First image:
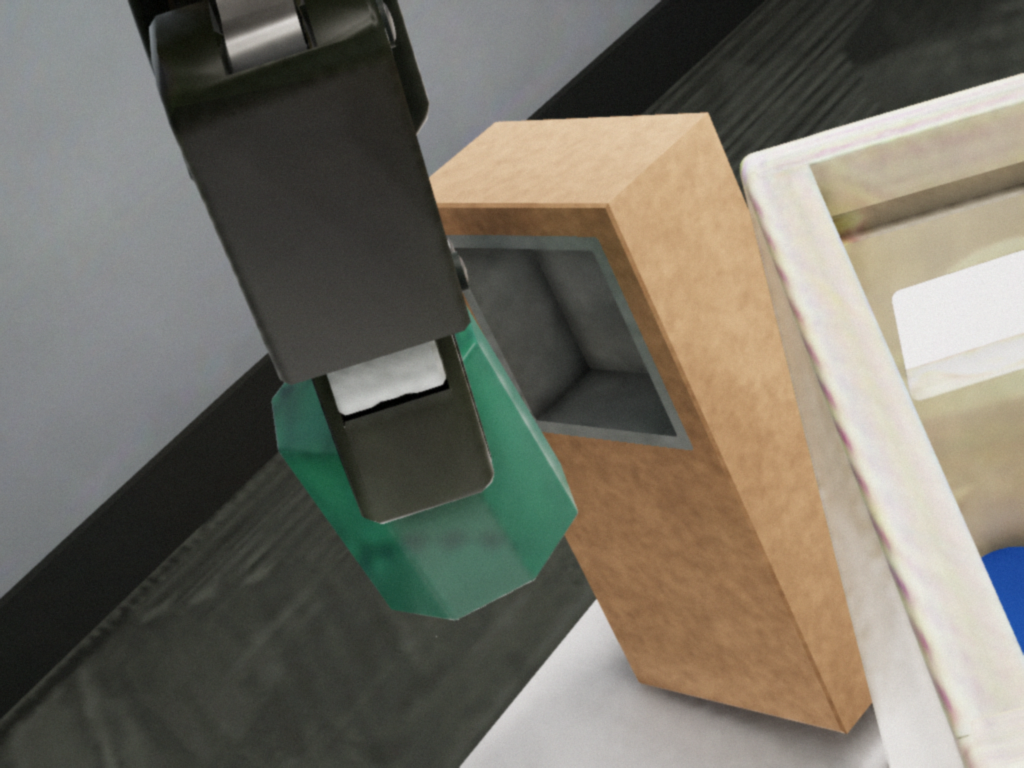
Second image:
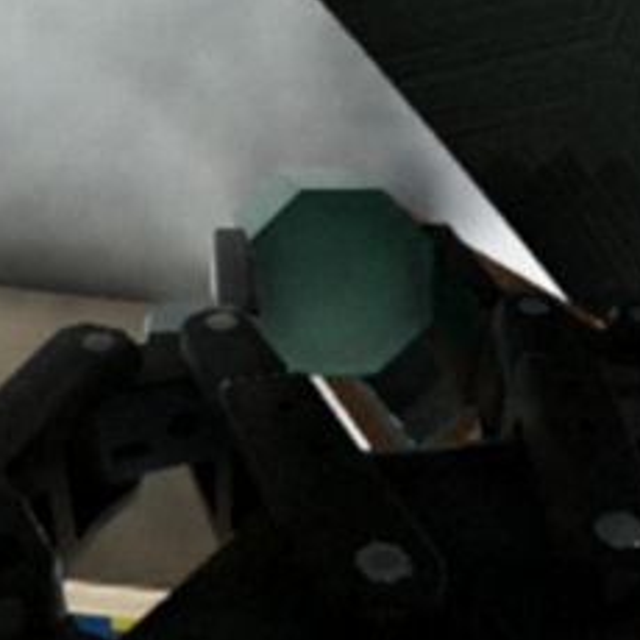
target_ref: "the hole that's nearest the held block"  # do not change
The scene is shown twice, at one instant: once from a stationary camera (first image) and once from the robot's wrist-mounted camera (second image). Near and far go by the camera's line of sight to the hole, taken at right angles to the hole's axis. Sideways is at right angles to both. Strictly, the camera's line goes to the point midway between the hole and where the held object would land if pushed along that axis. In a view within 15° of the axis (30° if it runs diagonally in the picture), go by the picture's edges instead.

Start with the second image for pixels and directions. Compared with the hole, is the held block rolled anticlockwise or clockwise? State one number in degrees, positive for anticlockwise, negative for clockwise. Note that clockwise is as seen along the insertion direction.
-3

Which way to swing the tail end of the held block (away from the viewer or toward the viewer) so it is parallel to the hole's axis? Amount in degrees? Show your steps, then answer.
If it were straight, the held block would be seen about 62° from end-on
It's seen about 68° from end-on
Its tail end leans 68 - 62 = 6° away from the viewer, so its leading end points toward the viewer
So: Toward, 6°

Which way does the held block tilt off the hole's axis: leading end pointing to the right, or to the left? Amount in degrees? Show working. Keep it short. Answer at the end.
Leading end at (383, 319)
30 mm back along its center line: (290, 225)
If it were straight, that would be at (303, 219)
The difference has a component of 14.3 px to the left
At about 4.78 px/mm, that's 14.3 / 4.78 = 3.0 mm
Its tail end leans asin(3.0 / 30) = 6° that way, so its leading end points to the right
So: Right, 6°

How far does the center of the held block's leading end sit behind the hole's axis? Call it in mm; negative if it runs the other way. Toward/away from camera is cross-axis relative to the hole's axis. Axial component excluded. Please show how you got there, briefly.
The second image: leading end at (383, 319), hole at (445, 357)
The first image: leading end at (480, 380), hole at (562, 340)
Let g be the gap along the axis, d the offset away from the second image's camera, and s the offset to the right in the second image
s ≈ -6.0 mm
In the second image it looks 15.3 mm out along the axis: 0.84 g + 0.55 d + 0.01 s = 15.3
In the first image it looks -4.9 mm across the axis (down is positive): 0.82 d - 0.58 s = -4.9
Solving: g = 25.0 mm, d = -10.2 mm
So: -10.2
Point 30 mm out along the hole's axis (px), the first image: (459, 437)
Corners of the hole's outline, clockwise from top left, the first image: (449, 247), (592, 250), (678, 436), (535, 420)
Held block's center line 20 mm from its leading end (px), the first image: (419, 460)
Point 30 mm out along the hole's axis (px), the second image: (379, 271)
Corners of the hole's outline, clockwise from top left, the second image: (358, 376), (468, 282), (546, 333), (416, 447)
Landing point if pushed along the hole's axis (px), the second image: (440, 391)
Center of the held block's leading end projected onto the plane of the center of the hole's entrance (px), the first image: (566, 299)

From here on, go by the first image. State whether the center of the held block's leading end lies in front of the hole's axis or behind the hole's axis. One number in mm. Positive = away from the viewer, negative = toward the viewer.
-10.7
